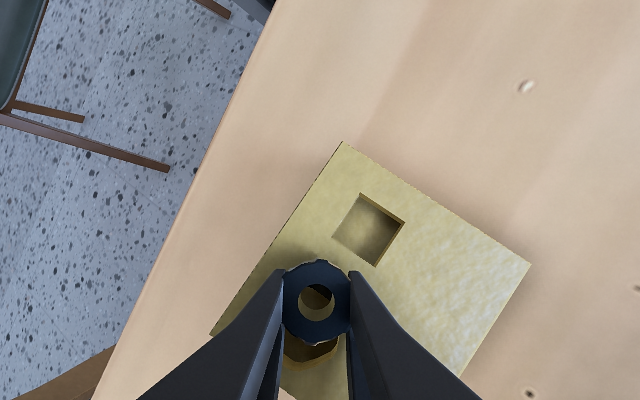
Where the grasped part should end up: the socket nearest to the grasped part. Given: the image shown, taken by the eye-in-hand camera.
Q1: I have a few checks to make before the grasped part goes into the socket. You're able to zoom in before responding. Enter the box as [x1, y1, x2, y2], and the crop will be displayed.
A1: [170, 110, 460, 400]
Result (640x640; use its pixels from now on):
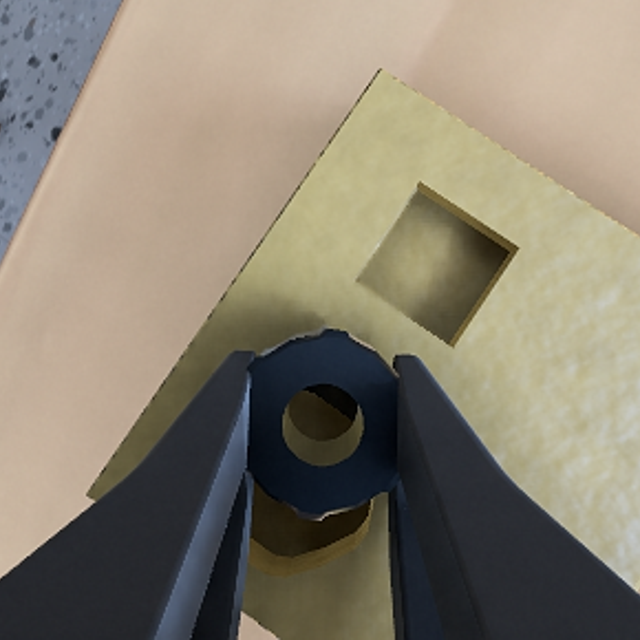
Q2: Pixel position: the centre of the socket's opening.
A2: (289, 482)
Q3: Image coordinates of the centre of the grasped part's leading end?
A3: (322, 405)
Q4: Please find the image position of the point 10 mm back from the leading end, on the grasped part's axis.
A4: (322, 416)
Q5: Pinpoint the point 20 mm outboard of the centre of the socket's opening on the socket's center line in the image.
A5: (270, 517)
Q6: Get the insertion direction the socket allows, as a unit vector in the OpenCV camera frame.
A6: [0.06, 0.12, 0.99]
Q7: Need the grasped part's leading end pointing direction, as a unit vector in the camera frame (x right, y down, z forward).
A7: [-0.01, 0.08, 1.00]
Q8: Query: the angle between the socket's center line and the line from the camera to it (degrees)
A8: 12
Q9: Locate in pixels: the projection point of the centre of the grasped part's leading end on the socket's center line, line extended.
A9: (287, 485)
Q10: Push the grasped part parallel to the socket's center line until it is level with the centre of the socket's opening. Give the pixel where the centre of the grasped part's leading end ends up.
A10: (323, 403)
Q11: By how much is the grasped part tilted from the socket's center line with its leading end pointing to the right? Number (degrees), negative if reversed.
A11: -4
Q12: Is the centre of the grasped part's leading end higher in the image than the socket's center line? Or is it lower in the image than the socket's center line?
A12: higher
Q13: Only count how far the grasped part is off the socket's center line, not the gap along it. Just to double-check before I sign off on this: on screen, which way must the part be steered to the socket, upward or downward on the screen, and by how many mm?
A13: Downward, 10.4 mm
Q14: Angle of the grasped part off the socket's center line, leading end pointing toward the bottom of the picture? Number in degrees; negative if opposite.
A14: -2
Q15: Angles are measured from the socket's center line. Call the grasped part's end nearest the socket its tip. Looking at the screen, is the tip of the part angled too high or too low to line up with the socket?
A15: Too high
